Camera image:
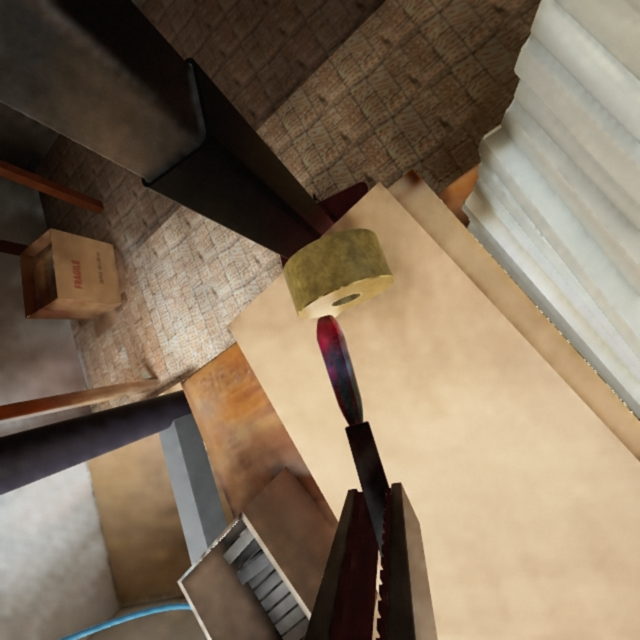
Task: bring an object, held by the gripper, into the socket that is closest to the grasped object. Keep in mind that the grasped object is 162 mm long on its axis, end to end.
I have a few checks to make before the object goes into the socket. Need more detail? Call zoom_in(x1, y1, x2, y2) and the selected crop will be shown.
zoom_in(250, 270, 400, 420)
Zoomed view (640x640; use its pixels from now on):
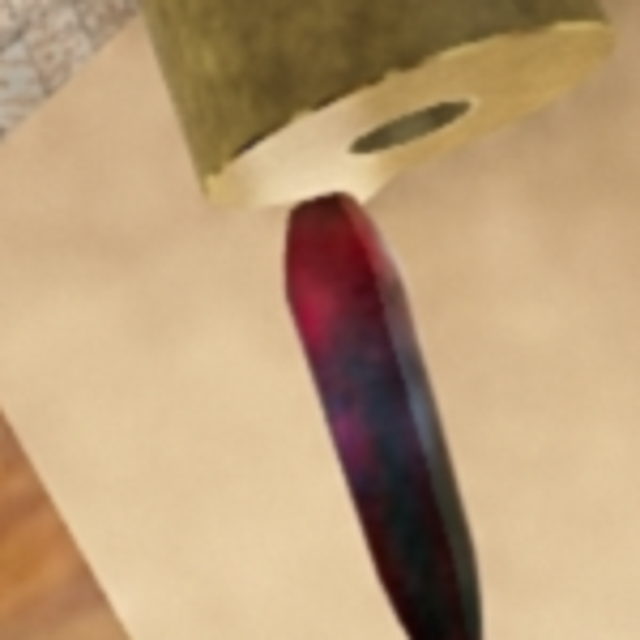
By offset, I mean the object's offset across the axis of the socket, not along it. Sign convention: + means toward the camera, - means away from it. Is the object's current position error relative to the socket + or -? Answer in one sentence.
The error is +.
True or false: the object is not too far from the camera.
True
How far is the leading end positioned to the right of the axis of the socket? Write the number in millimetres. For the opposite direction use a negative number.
-16.2
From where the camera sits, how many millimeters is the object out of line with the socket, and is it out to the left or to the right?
16.2 mm, to the left
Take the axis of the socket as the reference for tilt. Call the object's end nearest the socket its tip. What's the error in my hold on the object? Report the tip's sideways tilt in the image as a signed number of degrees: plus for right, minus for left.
3°
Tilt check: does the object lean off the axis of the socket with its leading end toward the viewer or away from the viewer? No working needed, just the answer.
Away
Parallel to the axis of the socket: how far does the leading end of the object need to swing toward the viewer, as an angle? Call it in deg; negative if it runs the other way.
10
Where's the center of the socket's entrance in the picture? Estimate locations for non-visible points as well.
(409, 128)
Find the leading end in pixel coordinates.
(321, 207)
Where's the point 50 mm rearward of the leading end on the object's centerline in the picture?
(428, 566)
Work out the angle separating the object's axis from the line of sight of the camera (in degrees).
71°
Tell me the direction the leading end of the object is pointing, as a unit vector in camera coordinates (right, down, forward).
[-0.26, -0.91, 0.33]
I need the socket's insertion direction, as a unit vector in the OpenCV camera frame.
[-0.33, -0.93, 0.17]
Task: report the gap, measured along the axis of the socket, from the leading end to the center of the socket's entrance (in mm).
8.6 mm
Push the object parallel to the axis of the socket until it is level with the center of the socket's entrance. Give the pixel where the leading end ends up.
(300, 151)
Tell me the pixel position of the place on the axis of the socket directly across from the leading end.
(429, 180)
